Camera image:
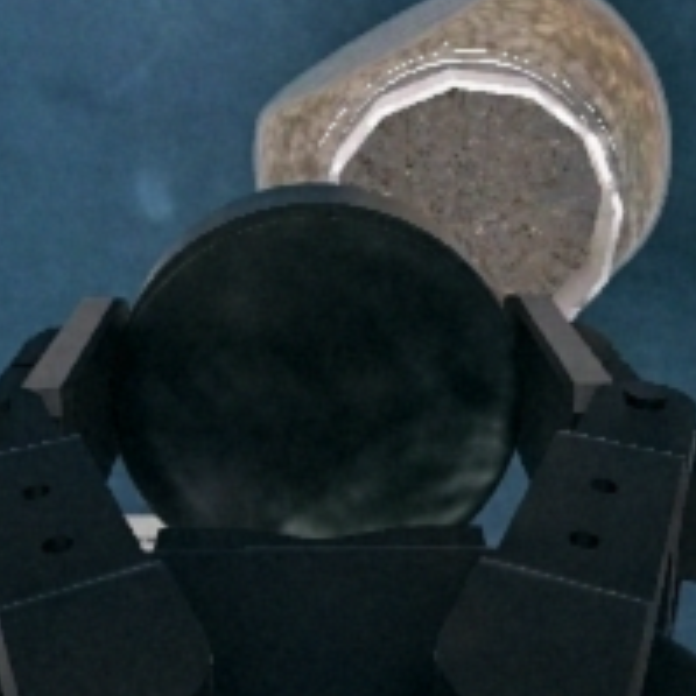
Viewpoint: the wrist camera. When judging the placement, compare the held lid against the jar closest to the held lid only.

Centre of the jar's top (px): (469,227)
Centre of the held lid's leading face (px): (316,366)
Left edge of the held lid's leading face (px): (126,367)
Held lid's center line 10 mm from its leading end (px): (317,393)
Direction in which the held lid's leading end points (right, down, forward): [-0.01, -0.23, 0.97]
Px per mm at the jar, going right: 5.3
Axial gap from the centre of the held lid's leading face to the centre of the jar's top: 0.0300 m
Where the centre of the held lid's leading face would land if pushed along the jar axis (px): (330,294)

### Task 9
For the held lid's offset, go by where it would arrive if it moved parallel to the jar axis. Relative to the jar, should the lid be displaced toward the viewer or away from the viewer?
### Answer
Toward the viewer

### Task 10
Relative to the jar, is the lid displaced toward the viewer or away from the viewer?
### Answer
Away from the viewer

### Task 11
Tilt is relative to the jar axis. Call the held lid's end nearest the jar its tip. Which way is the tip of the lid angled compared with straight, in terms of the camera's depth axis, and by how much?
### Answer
Away from the camera, 3.8°

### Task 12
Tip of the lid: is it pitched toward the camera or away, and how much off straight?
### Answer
Away, 3.8°
